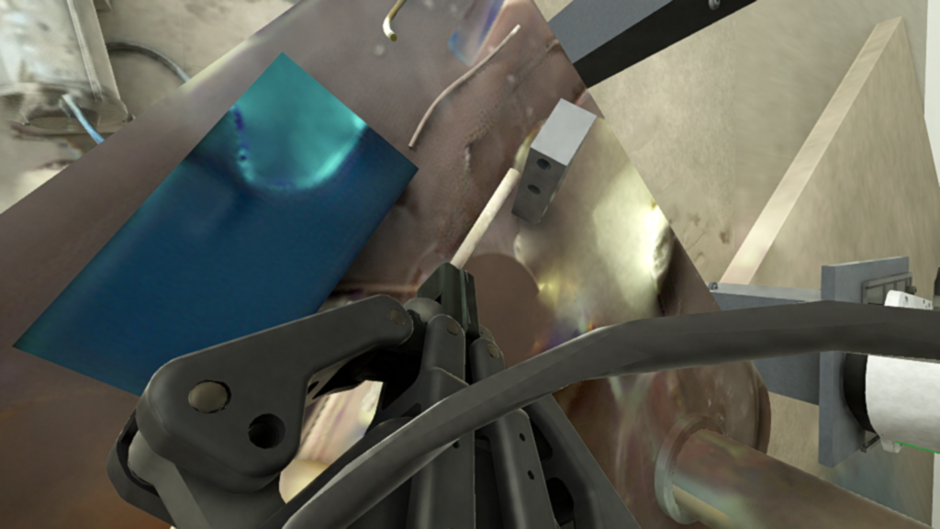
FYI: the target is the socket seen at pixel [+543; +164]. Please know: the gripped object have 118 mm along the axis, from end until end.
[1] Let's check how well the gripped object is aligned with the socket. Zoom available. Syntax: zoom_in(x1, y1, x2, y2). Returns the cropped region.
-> zoom_in(440, 80, 600, 240)
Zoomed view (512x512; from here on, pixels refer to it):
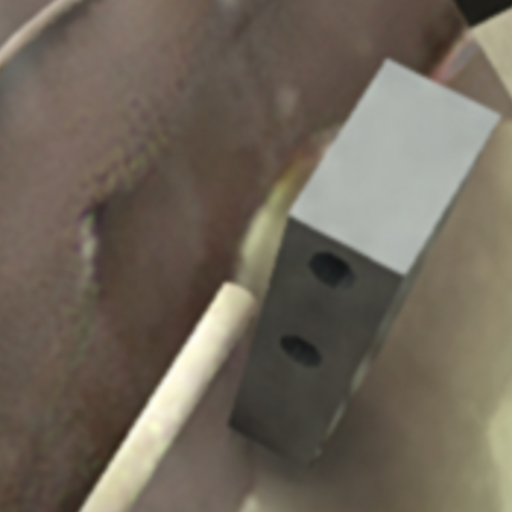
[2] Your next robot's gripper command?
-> Tilt the gripped object's rear end 10° nearer to the camera, pivoting on its leading end. Move the gripped object 8.9 mm to the right and 5.4 mm further from the camera. Then slide it straight in.
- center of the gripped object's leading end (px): (241, 295)
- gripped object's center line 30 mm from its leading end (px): (123, 480)
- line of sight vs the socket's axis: 58°
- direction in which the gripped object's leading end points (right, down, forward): [0.53, -0.84, 0.07]
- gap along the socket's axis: 14.0 mm
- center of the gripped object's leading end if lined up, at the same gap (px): (284, 346)
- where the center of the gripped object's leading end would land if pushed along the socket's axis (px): (290, 218)
